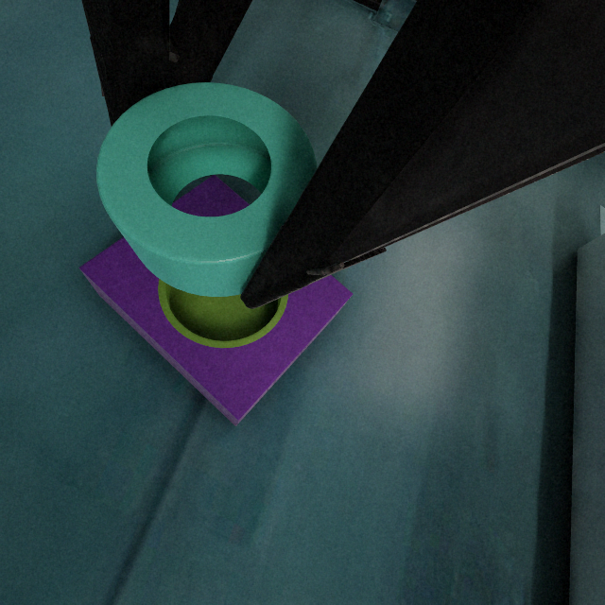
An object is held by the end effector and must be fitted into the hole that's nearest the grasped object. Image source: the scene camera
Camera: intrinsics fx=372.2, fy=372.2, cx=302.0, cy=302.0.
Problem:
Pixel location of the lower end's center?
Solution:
[220, 215]
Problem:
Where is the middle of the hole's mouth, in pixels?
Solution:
[225, 286]
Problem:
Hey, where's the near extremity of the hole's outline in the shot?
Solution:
[225, 341]
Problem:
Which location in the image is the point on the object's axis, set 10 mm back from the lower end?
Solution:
[215, 190]
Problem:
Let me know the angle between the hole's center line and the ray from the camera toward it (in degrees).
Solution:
25
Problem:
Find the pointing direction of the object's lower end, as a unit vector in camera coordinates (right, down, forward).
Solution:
[-0.11, 0.31, 0.94]
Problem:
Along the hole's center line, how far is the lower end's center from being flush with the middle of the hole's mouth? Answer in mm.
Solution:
56 mm
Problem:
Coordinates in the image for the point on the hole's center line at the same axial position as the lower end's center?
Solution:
[228, 193]
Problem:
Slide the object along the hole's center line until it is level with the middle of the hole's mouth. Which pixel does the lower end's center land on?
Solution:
[220, 302]
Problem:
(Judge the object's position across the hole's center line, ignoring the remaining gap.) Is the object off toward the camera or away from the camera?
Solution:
toward the camera
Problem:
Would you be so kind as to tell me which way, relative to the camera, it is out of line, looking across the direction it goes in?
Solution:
Toward the camera
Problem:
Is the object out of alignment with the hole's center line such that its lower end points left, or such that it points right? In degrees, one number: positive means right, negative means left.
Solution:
+6
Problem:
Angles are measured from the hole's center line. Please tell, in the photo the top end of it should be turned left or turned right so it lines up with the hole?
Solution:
right
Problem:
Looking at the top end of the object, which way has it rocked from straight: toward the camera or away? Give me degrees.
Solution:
Toward the camera, 4°
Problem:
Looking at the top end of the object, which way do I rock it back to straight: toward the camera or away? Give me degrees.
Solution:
Away from the camera, 4°
